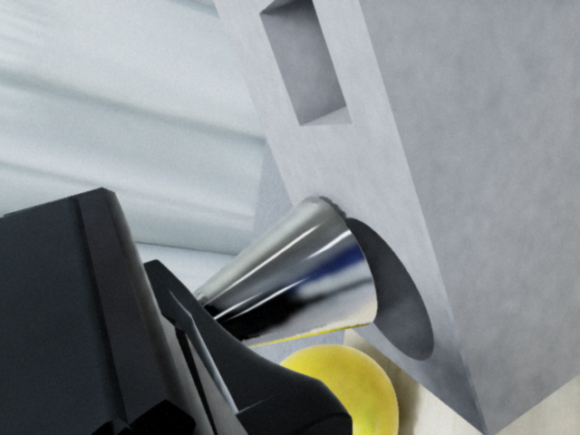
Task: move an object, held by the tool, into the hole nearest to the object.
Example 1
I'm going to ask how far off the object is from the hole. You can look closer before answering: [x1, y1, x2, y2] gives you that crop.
[140, 75, 500, 435]
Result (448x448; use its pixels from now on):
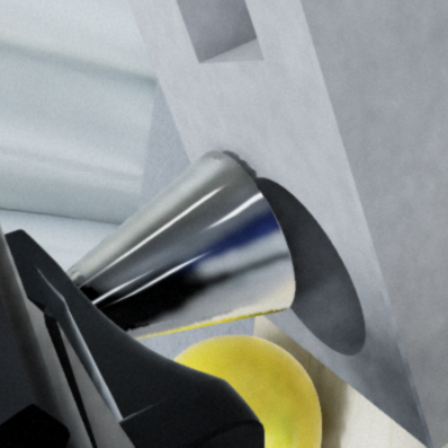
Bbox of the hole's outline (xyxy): [245, 177, 365, 355]
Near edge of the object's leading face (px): [272, 209]
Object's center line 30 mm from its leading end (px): [130, 285]
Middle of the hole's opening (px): [298, 265]
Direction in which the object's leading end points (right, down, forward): [0.87, -0.38, 0.31]

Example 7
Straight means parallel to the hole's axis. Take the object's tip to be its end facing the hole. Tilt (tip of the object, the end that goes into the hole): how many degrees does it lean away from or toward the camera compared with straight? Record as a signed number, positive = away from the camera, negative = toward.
4°

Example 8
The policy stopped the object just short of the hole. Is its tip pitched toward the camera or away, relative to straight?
Its tip is pitched away from the camera.
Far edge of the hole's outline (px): [270, 276]

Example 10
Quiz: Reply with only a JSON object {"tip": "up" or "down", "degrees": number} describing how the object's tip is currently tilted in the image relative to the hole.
{"tip": "down", "degrees": 2}

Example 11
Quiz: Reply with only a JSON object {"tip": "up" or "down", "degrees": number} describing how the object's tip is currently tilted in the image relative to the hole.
{"tip": "down", "degrees": 2}

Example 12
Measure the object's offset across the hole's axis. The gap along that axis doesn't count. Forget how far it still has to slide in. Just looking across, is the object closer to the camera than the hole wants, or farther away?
farther away

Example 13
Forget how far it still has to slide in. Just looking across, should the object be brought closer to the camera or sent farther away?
closer
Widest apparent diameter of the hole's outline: 202 px
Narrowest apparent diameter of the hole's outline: 70 px
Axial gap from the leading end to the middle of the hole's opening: 3.4 mm
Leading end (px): [242, 230]
